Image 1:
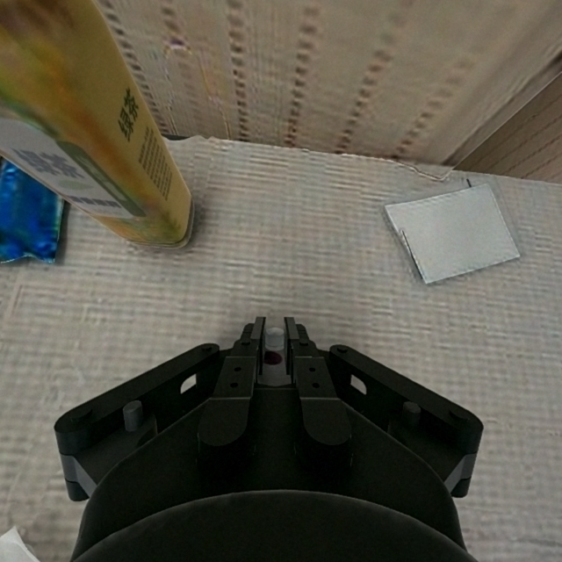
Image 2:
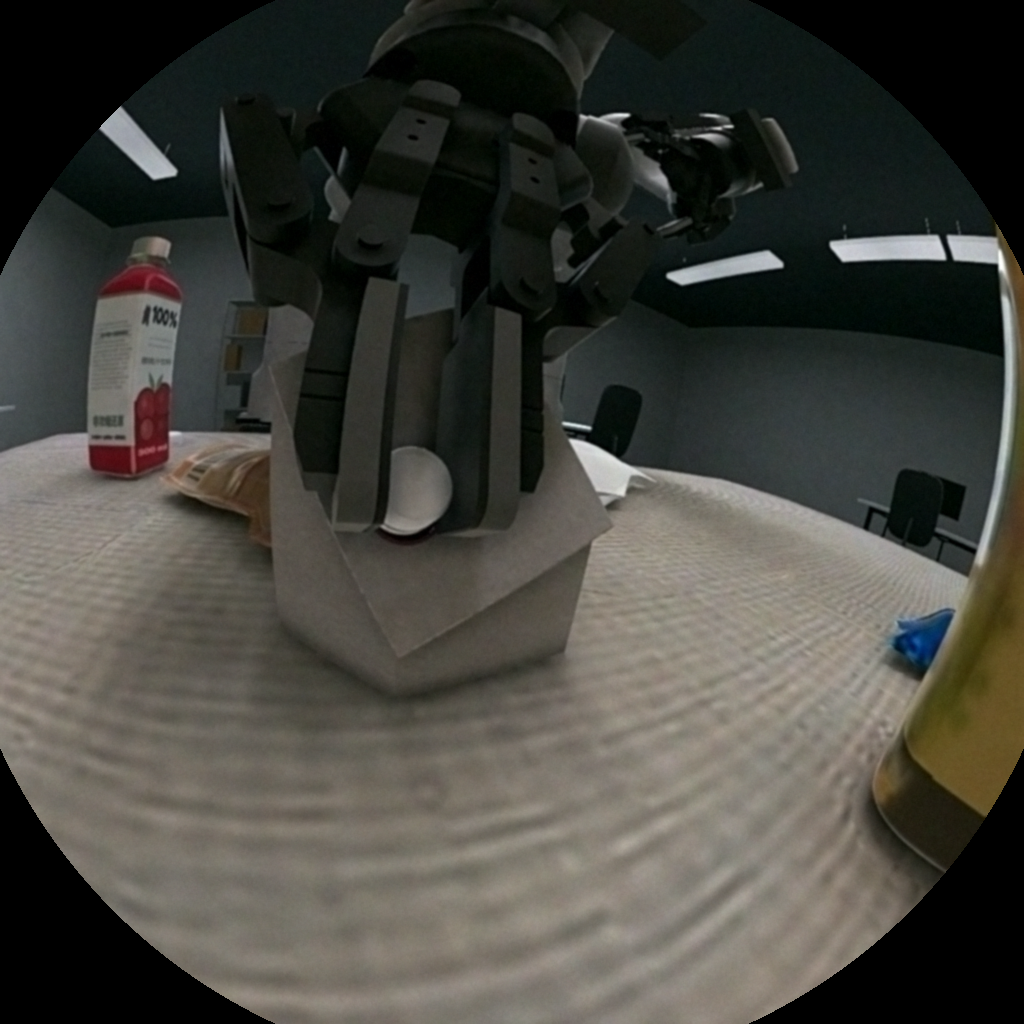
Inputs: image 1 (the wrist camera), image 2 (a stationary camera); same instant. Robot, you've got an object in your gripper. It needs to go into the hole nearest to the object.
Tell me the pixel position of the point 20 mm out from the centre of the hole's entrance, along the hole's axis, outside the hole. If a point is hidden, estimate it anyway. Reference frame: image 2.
(419, 477)

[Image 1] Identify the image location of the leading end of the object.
(274, 345)

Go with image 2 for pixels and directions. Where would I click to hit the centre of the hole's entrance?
(405, 505)

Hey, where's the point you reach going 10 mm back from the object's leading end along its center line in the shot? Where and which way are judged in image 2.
(416, 483)

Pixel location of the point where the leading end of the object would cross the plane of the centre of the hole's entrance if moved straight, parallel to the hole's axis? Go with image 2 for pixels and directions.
(397, 507)

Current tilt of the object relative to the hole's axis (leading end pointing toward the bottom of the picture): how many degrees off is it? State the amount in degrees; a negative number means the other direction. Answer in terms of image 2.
-1

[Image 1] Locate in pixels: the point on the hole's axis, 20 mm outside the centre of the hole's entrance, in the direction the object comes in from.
(274, 332)

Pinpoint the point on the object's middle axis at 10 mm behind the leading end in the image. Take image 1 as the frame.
(275, 332)

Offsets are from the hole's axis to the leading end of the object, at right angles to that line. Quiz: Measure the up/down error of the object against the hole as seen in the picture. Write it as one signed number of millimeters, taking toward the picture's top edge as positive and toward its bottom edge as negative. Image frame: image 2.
-0.6 mm

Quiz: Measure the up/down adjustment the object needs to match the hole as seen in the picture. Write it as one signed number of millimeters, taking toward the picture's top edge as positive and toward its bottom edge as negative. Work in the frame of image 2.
+0.6 mm

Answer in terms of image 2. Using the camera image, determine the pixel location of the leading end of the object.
(402, 496)

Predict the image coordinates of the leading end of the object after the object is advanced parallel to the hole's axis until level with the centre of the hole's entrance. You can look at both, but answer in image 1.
(272, 357)

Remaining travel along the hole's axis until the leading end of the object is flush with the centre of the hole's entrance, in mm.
9.7 mm

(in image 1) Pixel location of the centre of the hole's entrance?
(270, 357)

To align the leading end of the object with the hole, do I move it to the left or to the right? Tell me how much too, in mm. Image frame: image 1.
left, 1.6 mm

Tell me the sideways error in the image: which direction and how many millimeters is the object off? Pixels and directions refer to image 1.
Right, 1.6 mm
